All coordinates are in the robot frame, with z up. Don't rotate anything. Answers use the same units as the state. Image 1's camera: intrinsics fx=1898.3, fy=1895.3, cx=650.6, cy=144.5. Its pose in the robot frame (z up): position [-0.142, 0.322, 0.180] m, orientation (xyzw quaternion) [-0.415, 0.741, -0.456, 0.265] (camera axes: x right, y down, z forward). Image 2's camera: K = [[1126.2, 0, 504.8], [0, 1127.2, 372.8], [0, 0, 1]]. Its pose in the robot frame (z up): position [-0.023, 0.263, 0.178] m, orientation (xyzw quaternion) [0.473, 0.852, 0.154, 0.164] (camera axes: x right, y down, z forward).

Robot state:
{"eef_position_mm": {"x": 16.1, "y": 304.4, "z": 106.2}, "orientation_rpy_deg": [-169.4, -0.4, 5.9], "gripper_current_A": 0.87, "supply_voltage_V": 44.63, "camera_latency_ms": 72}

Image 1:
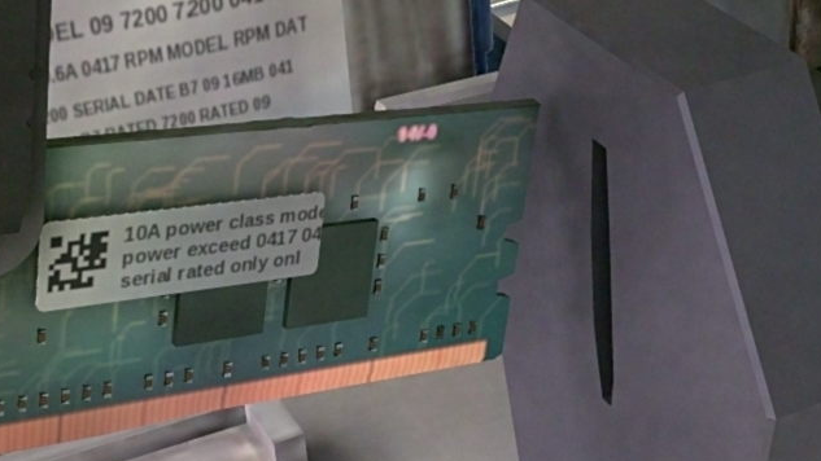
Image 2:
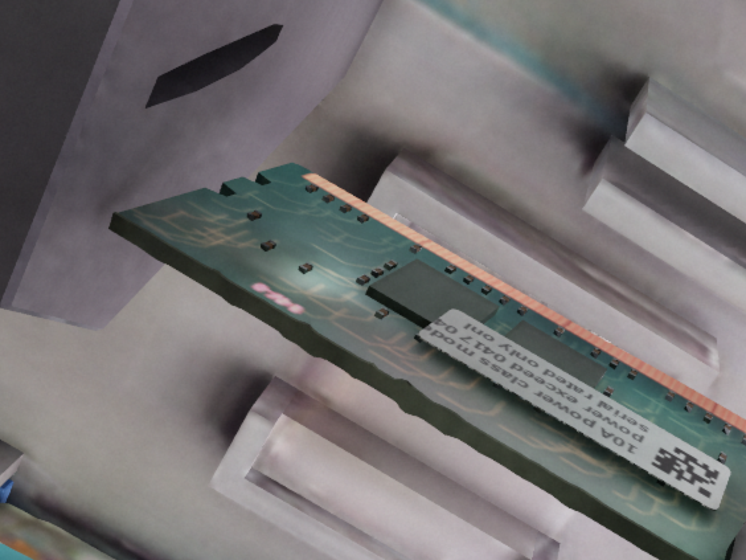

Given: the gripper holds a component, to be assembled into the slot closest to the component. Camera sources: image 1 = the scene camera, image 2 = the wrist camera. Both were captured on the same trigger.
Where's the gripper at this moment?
{"x": 16.1, "y": 304.4, "z": 106.2}
